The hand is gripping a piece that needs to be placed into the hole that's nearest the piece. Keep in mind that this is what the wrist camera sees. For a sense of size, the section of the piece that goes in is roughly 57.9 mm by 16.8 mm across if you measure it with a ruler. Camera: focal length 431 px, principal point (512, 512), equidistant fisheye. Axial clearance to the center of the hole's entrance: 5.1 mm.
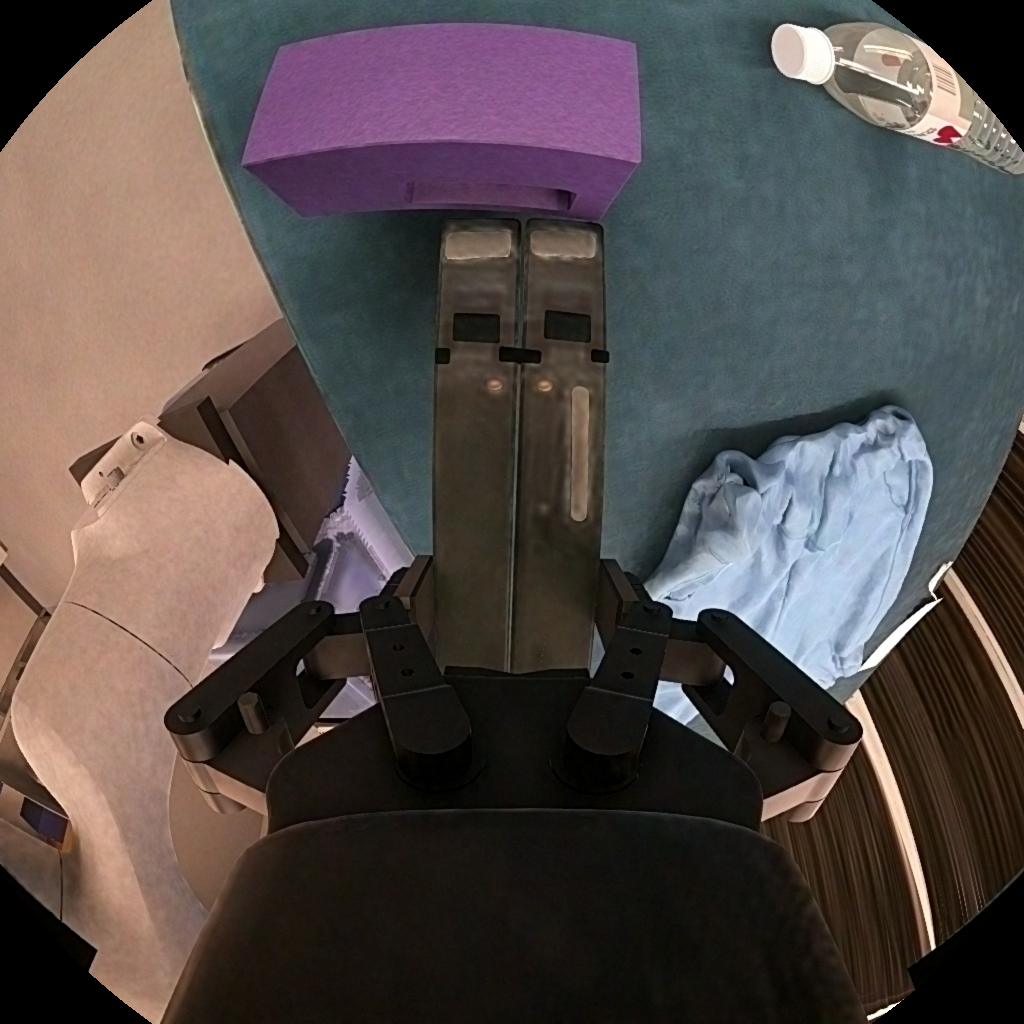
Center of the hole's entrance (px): (487, 194)
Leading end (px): (523, 225)
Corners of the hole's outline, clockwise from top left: (396, 183), (578, 191), (568, 211), (405, 203)
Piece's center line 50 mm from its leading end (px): (519, 350)
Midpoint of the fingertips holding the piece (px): (515, 584)
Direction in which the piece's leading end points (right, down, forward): [0.03, -0.99, -0.15]
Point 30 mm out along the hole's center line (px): (480, 273)
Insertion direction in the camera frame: [0.06, -0.96, -0.27]
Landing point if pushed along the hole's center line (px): (523, 213)

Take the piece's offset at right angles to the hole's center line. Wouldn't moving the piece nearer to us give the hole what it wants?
Yes

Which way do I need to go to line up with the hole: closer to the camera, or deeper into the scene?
Closer to the camera.

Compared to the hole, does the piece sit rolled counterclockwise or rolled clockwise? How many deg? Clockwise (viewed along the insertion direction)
Counterclockwise, 4°

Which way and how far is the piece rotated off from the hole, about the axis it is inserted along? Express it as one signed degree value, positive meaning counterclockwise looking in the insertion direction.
+4°

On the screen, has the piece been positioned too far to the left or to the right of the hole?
It has been positioned too far to the right.

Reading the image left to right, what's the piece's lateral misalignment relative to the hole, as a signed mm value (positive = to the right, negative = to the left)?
+13.5 mm

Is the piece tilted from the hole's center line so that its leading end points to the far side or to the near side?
Far side

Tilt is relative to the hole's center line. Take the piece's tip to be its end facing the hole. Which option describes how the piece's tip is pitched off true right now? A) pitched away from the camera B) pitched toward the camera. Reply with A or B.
A

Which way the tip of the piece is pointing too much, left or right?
It points too much to the left.

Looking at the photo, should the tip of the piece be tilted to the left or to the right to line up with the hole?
To the right.
